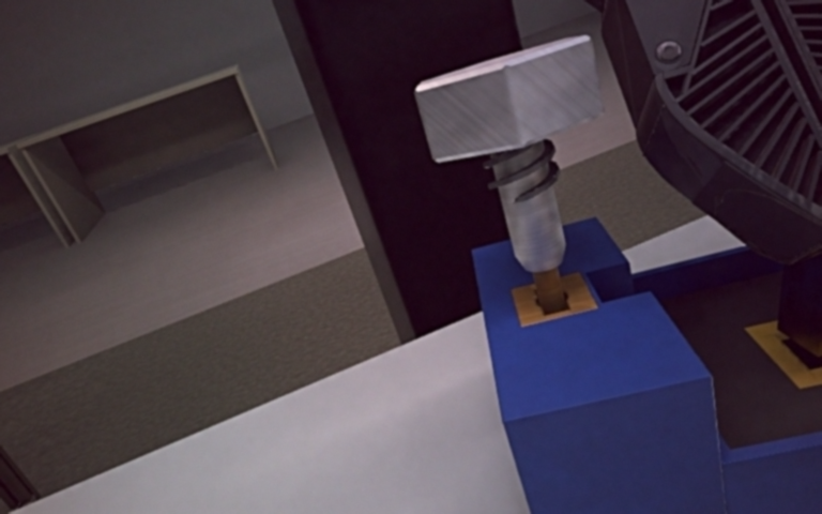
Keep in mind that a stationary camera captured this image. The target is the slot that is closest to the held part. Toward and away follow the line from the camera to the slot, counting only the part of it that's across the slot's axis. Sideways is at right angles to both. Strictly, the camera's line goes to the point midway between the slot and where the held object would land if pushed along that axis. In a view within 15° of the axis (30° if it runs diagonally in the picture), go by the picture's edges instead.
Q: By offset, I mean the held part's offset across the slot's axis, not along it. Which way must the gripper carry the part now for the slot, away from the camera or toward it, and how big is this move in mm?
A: Away from the camera, 3 mm.
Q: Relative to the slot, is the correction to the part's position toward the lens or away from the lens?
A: Away from the lens
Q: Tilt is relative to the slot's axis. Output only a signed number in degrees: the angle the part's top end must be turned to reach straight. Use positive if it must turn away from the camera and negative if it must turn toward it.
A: 8.2
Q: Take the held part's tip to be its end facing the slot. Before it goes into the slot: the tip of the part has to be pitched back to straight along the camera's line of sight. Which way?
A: Toward the lens
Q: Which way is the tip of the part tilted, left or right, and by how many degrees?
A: Left, 4.1 degrees
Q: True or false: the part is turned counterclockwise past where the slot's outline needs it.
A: True
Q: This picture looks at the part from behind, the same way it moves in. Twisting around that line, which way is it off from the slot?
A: Counterclockwise.
